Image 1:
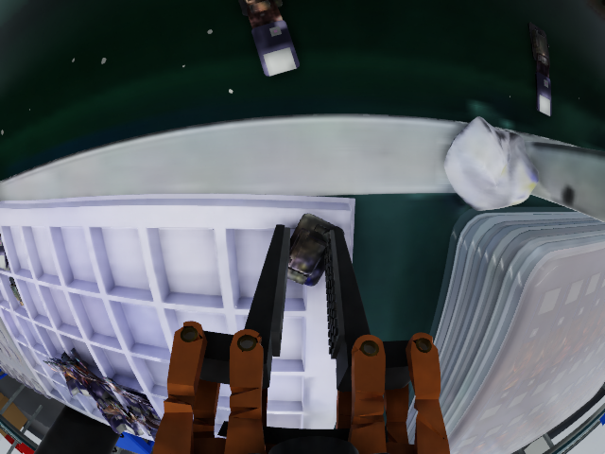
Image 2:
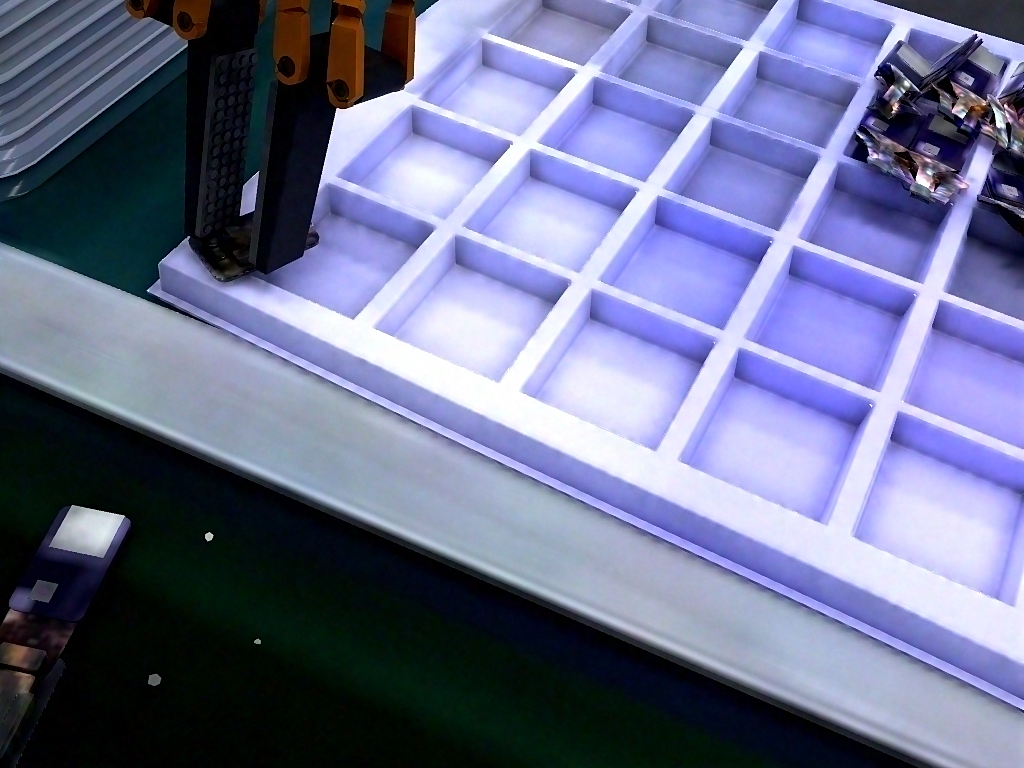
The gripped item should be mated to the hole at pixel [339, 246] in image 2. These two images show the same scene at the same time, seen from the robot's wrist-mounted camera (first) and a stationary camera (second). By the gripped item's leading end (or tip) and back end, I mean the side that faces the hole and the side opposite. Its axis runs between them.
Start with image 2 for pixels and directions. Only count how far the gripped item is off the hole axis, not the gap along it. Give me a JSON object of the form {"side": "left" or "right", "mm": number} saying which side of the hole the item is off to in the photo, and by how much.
{"side": "left", "mm": 28.9}

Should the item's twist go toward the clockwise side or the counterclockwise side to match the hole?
counterclockwise

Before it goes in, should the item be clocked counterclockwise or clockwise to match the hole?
counterclockwise

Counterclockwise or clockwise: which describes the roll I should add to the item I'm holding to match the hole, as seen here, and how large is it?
Counterclockwise, 25.8°.
